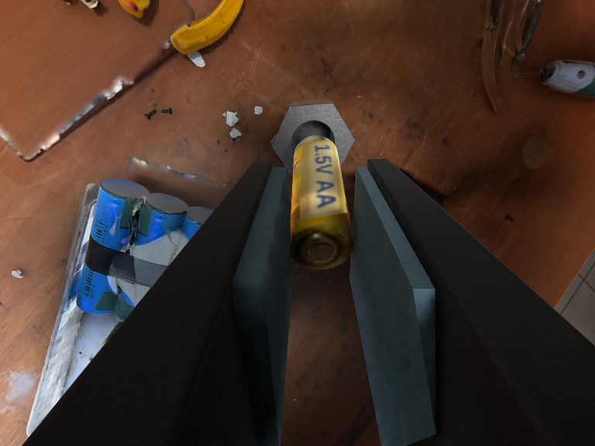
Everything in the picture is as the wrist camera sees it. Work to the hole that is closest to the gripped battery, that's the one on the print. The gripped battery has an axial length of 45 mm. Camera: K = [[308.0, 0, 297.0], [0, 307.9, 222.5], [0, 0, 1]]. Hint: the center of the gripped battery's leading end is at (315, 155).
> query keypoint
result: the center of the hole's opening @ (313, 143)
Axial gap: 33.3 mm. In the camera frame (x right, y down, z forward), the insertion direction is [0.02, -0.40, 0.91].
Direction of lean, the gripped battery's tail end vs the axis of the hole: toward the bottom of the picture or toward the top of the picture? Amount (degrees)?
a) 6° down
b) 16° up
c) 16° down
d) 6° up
c

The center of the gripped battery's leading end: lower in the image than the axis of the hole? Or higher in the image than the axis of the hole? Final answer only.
Higher
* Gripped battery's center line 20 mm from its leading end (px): (317, 188)
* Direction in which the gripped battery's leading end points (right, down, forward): [0.02, -0.64, 0.77]
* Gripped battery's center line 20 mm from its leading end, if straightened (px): (317, 170)
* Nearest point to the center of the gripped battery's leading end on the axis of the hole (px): (315, 160)
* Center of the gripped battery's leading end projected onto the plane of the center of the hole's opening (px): (313, 139)
